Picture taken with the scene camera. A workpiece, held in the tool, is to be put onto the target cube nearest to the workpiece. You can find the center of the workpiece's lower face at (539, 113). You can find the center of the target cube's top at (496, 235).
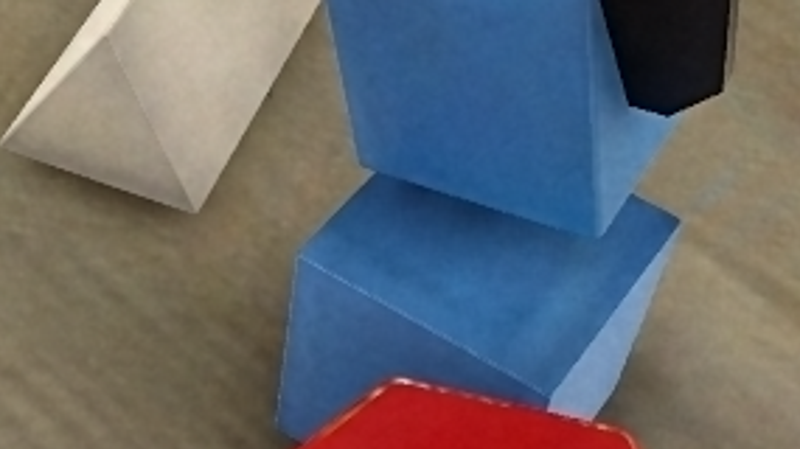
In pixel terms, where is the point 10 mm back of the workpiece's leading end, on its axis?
(533, 32)

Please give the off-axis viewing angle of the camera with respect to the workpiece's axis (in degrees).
49°

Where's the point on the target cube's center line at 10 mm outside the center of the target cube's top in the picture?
(516, 162)

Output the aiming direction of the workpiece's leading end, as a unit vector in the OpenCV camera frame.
[0.11, 0.57, 0.81]

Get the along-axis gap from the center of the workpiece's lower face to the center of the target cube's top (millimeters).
7.7 mm

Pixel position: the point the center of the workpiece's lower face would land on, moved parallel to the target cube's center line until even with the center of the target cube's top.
(524, 169)

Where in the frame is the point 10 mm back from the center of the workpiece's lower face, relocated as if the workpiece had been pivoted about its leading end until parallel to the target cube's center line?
(561, 33)

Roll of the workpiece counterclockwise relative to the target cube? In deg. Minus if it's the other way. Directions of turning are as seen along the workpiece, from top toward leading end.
1

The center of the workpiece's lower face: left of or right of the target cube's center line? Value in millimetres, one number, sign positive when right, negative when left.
0.9

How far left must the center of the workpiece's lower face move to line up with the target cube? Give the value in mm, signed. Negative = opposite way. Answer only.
0.9

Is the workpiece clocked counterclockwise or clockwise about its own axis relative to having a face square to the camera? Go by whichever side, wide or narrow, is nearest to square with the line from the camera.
Clockwise

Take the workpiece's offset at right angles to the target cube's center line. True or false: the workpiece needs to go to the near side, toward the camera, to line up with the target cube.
True

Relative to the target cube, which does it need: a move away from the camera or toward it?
toward

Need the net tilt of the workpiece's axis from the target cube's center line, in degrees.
15°

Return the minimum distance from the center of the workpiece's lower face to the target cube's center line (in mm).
10.5 mm
